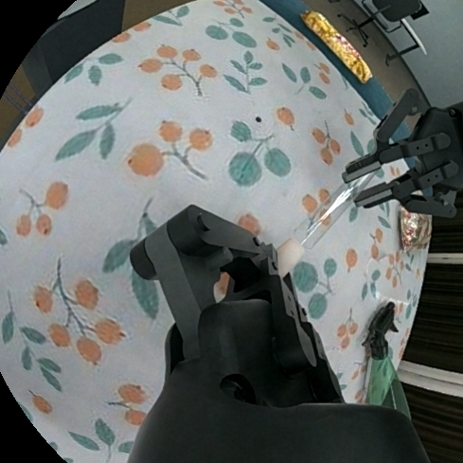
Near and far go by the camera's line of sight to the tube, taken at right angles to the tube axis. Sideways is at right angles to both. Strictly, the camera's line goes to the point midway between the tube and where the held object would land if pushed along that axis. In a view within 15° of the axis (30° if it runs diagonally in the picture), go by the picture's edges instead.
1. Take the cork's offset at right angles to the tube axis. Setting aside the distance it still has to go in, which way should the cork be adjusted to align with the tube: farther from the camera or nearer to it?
Nearer
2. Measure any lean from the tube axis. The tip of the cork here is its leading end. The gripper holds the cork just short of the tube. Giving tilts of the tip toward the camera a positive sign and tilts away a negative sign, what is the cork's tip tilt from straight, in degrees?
+12.4°
